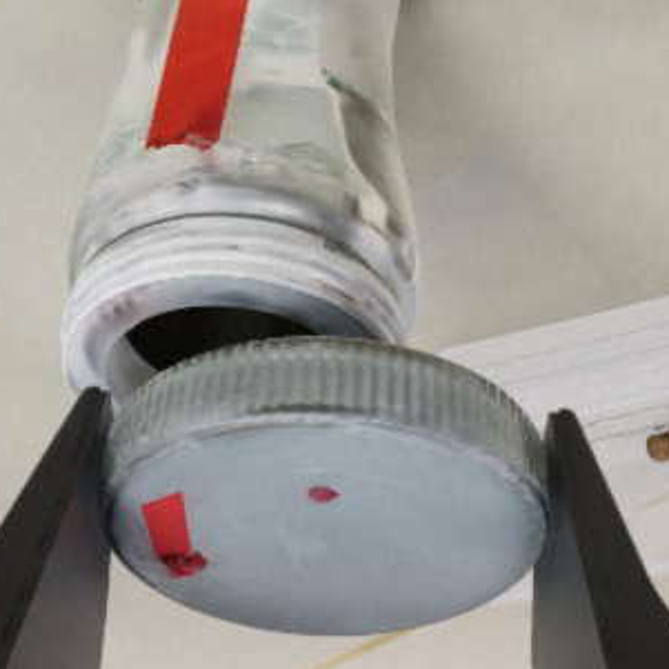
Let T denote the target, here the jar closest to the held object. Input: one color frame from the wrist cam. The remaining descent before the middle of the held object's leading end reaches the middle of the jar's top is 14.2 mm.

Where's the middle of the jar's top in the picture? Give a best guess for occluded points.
(229, 387)
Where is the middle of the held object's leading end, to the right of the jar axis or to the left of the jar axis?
Right
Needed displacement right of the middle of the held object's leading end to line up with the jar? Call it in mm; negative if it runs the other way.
-12.7
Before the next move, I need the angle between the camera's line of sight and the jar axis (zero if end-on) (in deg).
54.0
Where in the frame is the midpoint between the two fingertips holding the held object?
(337, 437)
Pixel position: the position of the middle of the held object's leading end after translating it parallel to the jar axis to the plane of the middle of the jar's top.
(328, 379)
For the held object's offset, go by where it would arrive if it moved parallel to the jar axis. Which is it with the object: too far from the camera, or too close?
Too close to the camera, 3.4 mm.
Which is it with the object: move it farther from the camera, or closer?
Move it farther from the camera, 3.4 mm.
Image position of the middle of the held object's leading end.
(325, 472)
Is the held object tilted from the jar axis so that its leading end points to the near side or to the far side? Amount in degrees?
1.3° to the far side
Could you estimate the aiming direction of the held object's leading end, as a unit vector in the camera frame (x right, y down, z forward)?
[0.03, -0.63, 0.77]
